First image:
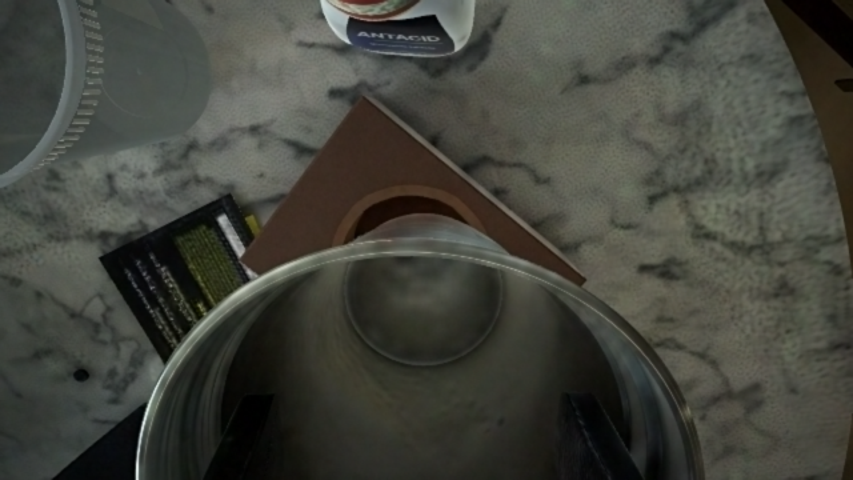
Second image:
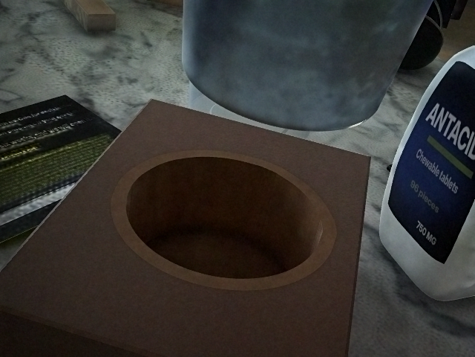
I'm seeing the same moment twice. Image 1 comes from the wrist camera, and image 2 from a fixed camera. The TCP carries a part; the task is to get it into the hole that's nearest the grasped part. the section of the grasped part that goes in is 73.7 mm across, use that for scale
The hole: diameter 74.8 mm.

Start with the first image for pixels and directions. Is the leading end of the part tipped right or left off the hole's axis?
left
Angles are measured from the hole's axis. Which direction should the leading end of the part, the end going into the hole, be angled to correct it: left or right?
right
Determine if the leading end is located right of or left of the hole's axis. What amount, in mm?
right, 8 mm
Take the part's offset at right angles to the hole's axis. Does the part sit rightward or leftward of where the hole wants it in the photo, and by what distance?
Rightward, 8 mm
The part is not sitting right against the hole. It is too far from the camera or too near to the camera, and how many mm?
Too near to the camera, by 8 mm.
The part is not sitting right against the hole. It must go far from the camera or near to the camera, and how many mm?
Far from the camera, by 8 mm.
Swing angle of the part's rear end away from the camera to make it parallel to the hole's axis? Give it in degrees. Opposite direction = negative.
0
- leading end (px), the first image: (425, 289)
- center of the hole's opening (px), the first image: (411, 265)
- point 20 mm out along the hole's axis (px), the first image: (409, 276)
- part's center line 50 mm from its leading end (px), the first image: (424, 340)
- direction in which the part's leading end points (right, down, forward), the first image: [0.00, -0.22, 0.97]
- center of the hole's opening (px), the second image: (225, 209)
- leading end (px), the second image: (281, 83)
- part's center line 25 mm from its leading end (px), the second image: (299, 8)
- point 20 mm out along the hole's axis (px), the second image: (234, 165)
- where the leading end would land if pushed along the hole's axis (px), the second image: (250, 221)
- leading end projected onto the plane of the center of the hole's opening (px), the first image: (428, 254)
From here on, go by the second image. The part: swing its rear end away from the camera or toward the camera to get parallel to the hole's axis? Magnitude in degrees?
away, 1 degree
